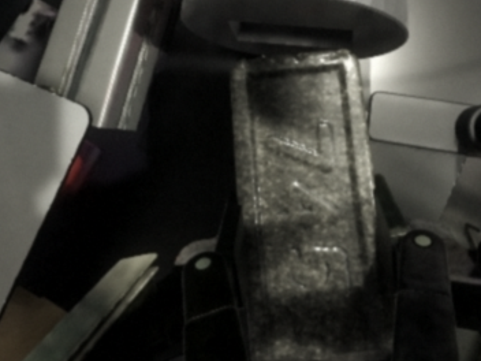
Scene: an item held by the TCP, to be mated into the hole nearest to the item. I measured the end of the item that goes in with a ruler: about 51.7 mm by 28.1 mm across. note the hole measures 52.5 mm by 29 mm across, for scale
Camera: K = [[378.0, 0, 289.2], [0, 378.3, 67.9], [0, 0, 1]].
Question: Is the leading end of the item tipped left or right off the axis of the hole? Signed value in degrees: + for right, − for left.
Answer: -11
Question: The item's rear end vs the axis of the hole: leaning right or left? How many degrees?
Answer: 11° right
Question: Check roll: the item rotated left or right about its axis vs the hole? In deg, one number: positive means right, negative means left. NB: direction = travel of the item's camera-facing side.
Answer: -1
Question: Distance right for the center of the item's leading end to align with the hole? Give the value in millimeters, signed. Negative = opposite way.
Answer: -0.6
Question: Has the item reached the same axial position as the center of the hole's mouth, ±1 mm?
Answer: No
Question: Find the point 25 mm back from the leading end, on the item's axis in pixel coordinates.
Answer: [299, 117]
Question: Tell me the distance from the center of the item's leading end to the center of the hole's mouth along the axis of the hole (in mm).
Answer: 8.9
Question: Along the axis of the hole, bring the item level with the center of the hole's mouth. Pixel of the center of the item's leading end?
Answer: [294, 37]
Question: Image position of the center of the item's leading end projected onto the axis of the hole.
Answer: [291, 56]
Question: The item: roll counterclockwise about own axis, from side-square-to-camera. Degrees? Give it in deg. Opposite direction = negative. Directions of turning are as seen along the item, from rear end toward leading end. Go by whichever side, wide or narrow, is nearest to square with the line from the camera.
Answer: +1
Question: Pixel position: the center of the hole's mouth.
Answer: [293, 36]
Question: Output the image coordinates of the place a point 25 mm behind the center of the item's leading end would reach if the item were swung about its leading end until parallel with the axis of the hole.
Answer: [287, 117]
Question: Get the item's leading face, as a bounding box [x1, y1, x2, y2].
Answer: [234, 43, 348, 70]
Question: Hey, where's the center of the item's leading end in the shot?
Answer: [292, 58]
